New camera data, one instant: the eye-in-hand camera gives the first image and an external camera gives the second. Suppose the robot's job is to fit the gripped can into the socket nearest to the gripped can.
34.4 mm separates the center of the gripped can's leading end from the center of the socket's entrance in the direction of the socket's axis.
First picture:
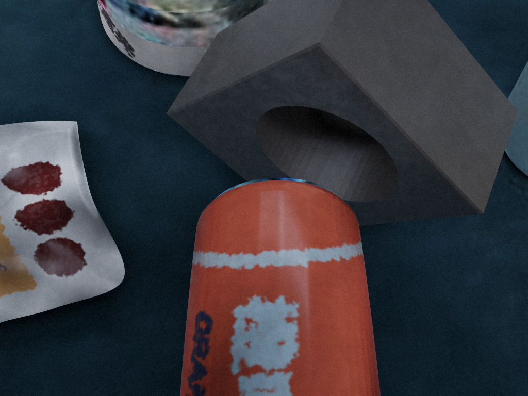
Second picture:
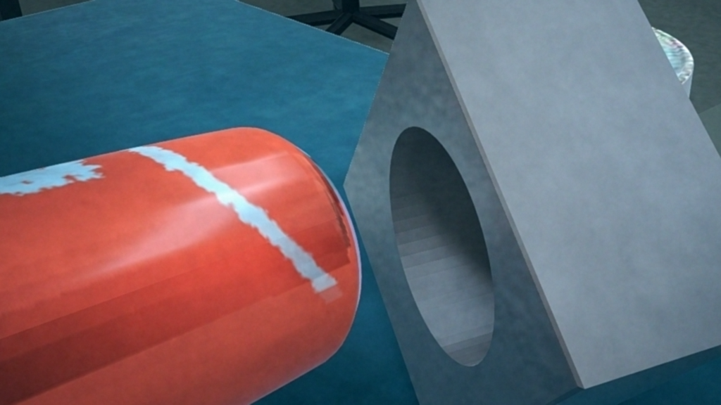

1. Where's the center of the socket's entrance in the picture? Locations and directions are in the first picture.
(324, 157)
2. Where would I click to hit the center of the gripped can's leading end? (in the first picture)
(277, 219)
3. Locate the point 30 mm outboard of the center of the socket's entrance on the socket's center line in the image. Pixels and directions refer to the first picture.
(292, 223)
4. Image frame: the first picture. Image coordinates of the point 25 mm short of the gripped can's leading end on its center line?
(278, 285)
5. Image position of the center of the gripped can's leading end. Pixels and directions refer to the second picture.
(285, 243)
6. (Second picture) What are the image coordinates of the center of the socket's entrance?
(435, 246)
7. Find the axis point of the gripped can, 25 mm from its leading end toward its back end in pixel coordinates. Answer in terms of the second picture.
(190, 278)
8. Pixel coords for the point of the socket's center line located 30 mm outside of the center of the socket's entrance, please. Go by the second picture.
(313, 278)
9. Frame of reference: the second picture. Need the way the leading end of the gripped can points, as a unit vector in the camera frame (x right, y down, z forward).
[0.71, -0.25, 0.66]
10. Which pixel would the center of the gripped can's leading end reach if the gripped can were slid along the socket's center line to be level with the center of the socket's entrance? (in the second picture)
(427, 208)
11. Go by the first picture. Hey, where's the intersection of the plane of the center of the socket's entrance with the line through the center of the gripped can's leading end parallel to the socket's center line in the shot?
(316, 141)
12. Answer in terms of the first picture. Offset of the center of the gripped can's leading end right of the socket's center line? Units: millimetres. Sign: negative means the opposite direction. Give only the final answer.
-5
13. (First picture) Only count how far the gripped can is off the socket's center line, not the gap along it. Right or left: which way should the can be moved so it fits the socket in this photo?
right
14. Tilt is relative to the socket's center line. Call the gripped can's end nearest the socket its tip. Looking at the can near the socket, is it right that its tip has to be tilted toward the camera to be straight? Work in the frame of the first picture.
Yes
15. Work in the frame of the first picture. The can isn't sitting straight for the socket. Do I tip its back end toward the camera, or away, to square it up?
Away
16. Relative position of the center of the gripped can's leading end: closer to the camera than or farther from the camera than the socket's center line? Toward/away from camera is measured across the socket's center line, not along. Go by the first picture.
Closer
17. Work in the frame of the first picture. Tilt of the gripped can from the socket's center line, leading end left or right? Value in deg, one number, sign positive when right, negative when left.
-23
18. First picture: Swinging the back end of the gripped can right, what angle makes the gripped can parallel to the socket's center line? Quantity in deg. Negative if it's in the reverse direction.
-23
